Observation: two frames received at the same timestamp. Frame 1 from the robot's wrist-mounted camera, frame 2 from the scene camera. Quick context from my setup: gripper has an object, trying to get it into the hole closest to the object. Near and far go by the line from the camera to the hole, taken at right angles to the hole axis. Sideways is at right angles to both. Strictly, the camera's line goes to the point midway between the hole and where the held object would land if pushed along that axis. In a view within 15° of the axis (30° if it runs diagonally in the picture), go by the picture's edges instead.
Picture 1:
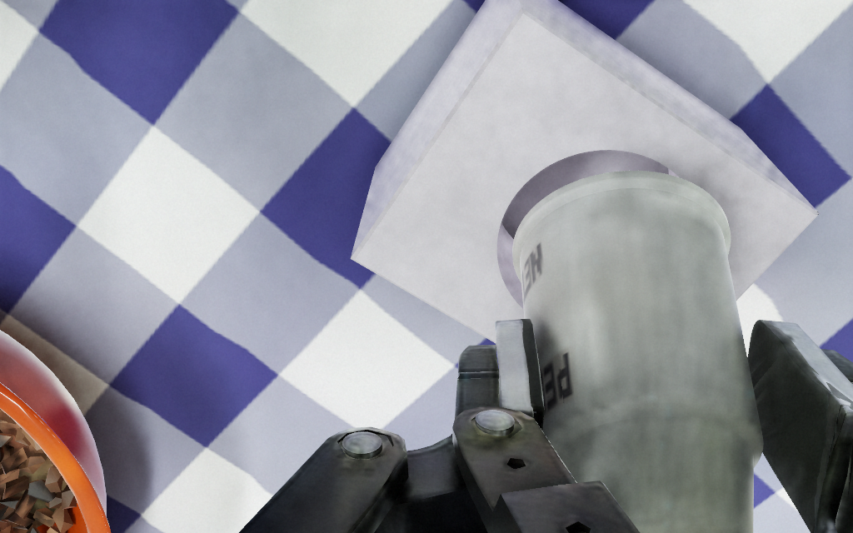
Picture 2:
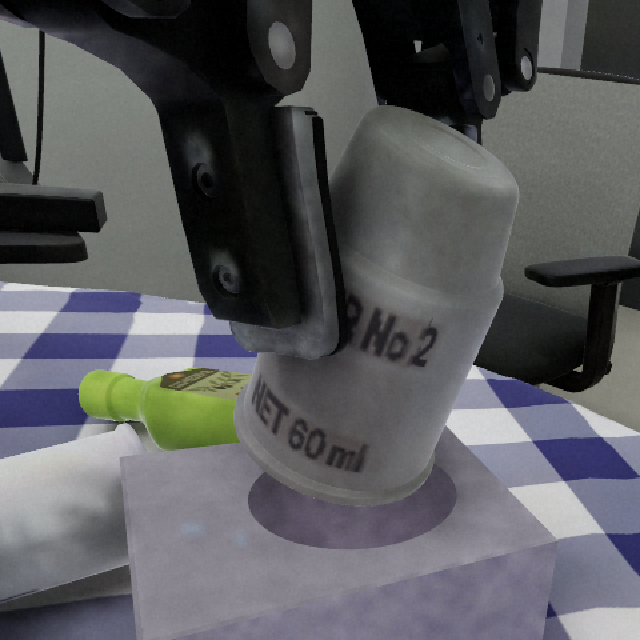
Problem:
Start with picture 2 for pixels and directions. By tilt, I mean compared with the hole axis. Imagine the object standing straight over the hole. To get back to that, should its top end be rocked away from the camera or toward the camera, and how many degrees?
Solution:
Away from the camera, 16 degrees.
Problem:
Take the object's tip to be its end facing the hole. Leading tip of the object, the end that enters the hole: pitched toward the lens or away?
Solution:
Away
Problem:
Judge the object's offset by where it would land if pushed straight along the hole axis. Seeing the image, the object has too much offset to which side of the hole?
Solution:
The left
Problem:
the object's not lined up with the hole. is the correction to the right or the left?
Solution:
to the right
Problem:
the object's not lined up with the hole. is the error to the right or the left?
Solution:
to the left
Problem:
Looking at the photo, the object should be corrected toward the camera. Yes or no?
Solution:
Yes
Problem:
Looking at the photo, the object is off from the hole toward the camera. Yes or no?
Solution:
No
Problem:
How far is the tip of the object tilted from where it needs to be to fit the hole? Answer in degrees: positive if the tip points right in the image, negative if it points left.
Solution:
-17°
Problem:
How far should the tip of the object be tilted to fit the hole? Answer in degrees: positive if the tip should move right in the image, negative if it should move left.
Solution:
+17°
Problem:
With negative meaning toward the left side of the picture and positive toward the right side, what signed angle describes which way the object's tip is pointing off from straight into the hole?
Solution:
-17°
